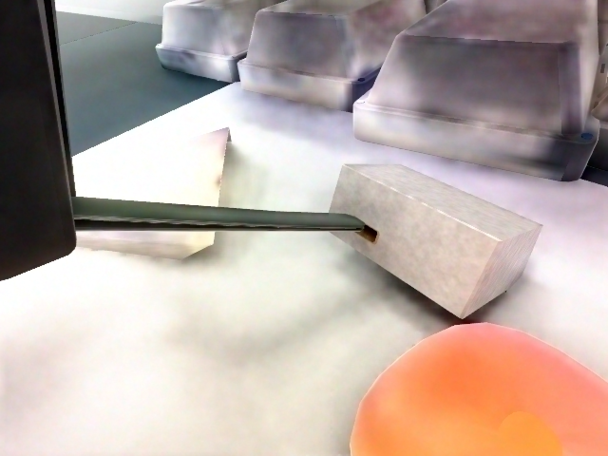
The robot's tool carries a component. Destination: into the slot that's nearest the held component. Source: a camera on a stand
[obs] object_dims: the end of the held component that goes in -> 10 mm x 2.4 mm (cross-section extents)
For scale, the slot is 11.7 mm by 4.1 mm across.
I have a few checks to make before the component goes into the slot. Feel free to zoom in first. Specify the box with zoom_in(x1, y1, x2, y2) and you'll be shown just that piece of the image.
zoom_in(280, 110, 450, 280)
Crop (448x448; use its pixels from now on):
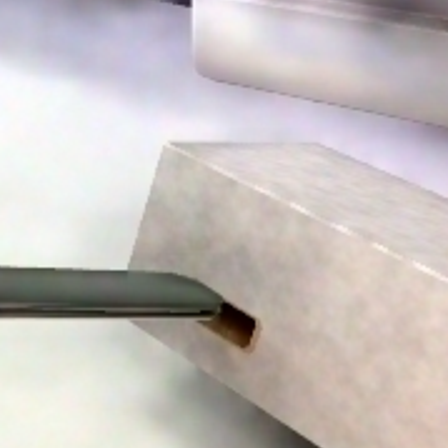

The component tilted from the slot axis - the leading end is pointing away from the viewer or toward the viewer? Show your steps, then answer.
If it were straight, the component would be seen about 38° from end-on
It's seen about 51° from end-on
Its rear end leans 51 - 38 = 13° away from the viewer, so its leading end points toward the viewer
So: Toward

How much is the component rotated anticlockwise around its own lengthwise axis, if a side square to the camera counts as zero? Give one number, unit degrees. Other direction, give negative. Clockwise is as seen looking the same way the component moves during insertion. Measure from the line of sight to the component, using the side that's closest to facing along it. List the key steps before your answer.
Across its leading end, its midline runs from x=204, y=304 to x=209, y=287
Square to the camera, that would run from x=206, y=304 to x=207, y=286
So it's rolled about 21° clockwise
So: -21

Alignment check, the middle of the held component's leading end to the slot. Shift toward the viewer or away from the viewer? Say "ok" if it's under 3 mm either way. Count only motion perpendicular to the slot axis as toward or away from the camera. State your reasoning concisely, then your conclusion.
Leading end at x=206, y=295, slot at x=214, y=313
Gap along the axis ≈ 3.0 mm
Pushed straight in, it lands at x=222, y=293
Its miss has a component of 11.7 px toward the viewer
Scale that way ≈ 6.72 px/mm
Offset = 11.7 / 6.72 = 1.7 mm
So: ok
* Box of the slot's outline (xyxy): [174, 276, 257, 351]
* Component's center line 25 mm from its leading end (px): x=16, y=288
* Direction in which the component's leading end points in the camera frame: [0.86, 0.02, 0.51]
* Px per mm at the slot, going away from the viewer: 6.6
